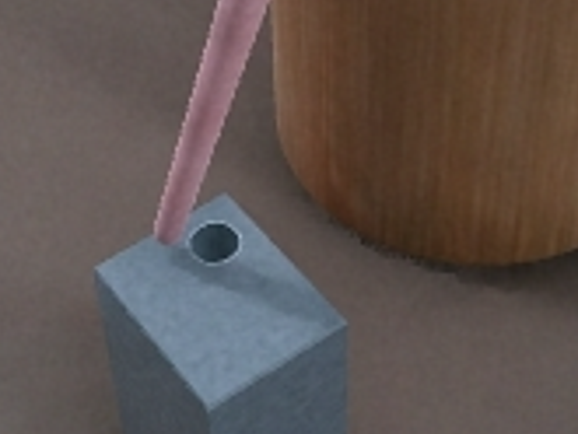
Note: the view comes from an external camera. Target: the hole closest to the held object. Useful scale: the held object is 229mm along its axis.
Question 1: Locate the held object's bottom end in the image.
[165, 239]
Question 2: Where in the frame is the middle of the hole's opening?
[214, 242]
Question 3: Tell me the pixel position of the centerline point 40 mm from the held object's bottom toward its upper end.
[218, 76]
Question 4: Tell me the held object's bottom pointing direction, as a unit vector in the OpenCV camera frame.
[-0.19, 0.63, 0.76]
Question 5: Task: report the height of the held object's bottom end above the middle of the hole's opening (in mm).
3.0 mm
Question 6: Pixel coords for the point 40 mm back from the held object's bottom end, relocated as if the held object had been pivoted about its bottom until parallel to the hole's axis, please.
[140, 45]
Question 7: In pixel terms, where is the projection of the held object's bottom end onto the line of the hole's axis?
[213, 229]
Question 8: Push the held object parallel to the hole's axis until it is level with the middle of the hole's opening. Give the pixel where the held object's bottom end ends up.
[166, 252]
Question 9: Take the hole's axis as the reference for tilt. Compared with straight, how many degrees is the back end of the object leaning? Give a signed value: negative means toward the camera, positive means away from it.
-8°
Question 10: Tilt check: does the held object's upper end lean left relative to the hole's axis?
no
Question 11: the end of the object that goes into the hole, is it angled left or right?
left
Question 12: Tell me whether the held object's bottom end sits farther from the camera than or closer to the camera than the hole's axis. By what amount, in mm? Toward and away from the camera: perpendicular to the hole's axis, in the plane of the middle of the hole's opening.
closer, 0.8 mm
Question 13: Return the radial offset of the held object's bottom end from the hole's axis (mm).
7.3 mm
